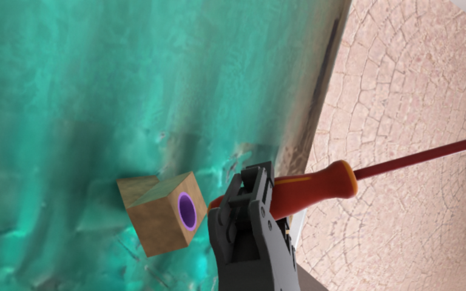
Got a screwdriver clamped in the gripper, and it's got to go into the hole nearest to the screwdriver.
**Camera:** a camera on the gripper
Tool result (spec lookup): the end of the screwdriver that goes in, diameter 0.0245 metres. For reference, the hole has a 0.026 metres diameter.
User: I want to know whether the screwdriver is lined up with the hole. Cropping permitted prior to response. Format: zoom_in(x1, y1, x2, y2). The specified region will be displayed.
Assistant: zoom_in(100, 91, 300, 291)
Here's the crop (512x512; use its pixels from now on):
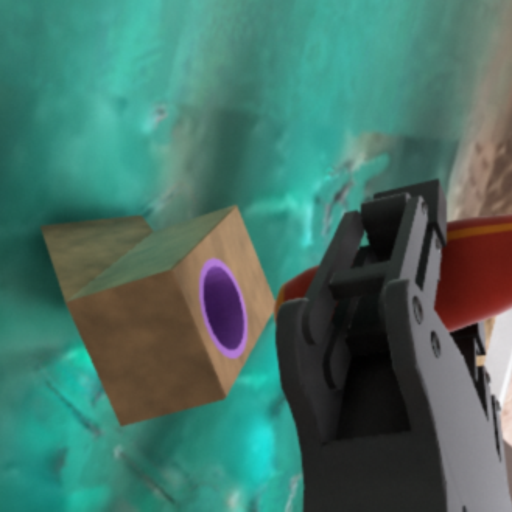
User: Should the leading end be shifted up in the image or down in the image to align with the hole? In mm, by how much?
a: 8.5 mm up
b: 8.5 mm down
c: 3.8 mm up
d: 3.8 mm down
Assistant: a
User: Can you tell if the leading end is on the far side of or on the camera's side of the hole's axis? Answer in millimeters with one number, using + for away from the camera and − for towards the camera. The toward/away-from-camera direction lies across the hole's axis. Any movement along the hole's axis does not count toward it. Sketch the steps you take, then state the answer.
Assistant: Leading end at (280, 322), hole at (224, 307)
Gap along the axis ≈ 22.8 mm
Pushed straight in, it lands at (207, 343)
Its miss has a component of 25.2 px towards the camera
Scale that way ≈ 1.51 px/mm
Offset = 25.2 / 1.51 = 16.7 mm
=> -16.7
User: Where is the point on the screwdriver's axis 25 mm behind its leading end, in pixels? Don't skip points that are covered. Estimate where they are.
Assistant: (365, 298)
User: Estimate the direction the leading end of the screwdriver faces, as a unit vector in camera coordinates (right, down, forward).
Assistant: [-0.93, 0.31, 0.18]
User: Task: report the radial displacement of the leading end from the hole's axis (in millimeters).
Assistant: 18.8
